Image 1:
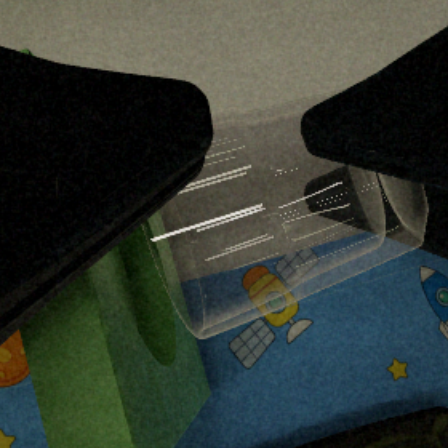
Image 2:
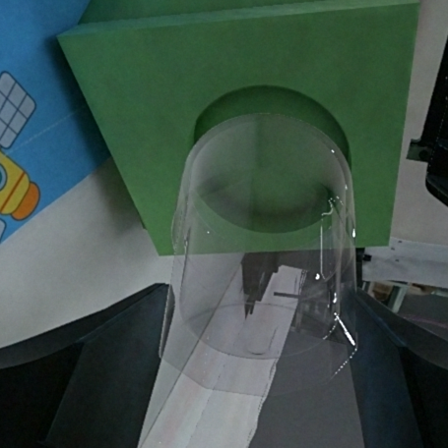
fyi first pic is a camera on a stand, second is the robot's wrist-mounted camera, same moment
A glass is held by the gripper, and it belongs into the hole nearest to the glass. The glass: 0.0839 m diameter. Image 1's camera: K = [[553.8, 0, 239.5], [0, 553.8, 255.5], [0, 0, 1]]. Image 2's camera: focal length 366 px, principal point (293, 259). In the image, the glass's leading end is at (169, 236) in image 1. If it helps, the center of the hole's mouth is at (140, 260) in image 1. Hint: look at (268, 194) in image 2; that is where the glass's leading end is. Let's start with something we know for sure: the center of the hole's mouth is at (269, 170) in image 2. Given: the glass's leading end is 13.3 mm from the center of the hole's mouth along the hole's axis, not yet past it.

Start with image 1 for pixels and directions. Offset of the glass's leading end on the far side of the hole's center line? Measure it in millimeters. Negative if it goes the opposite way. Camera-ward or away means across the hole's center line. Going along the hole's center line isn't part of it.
1.0
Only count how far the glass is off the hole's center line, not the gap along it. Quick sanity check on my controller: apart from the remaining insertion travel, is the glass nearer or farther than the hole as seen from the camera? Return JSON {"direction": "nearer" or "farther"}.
{"direction": "farther"}
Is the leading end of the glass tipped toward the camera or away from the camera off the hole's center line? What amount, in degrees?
2° away
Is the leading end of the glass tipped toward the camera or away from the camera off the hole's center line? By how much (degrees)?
2° away
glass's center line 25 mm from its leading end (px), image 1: (230, 217)
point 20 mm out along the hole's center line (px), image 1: (189, 245)
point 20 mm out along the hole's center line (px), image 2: (266, 192)
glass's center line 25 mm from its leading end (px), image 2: (266, 225)
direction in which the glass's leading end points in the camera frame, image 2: [-0.01, -0.71, 0.71]
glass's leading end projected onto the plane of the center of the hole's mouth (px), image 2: (270, 179)
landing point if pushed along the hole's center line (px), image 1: (137, 246)
